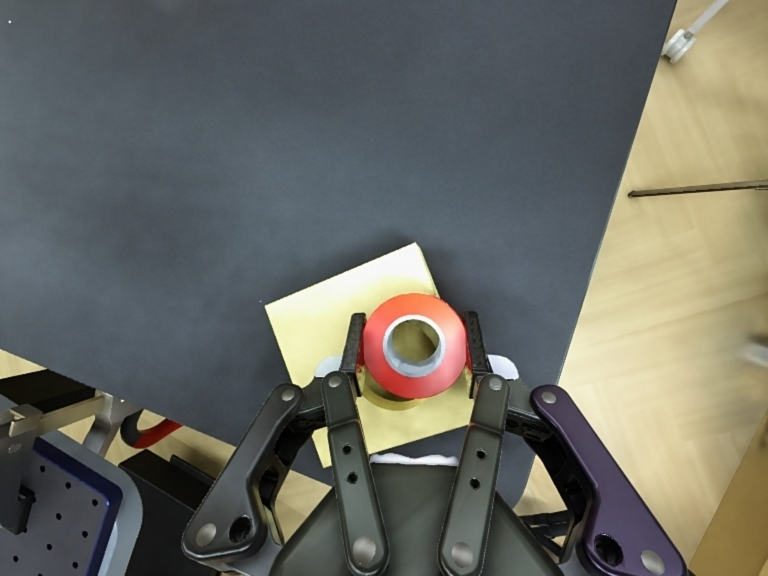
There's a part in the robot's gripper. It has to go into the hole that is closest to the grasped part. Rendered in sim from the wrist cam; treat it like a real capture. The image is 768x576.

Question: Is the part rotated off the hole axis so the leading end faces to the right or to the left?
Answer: left
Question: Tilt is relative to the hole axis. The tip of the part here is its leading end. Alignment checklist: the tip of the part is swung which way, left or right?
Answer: left
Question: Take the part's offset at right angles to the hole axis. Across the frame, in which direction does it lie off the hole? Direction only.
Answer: right
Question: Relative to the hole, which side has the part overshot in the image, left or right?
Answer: Right
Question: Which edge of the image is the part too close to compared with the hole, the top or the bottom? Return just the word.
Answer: top
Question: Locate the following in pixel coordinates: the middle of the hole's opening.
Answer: [393, 365]
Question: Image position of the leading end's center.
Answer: [415, 337]
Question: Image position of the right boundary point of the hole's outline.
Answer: [439, 367]
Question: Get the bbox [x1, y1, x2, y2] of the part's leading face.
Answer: [370, 291, 462, 383]
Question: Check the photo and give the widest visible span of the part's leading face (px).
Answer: 93 px
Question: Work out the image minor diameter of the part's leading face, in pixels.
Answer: 91 px
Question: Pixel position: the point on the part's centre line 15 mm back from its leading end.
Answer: [414, 342]
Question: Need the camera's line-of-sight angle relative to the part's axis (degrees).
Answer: 10°
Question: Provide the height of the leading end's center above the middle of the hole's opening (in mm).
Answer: 3 mm
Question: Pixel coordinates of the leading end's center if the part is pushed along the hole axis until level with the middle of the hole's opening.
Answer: [416, 336]
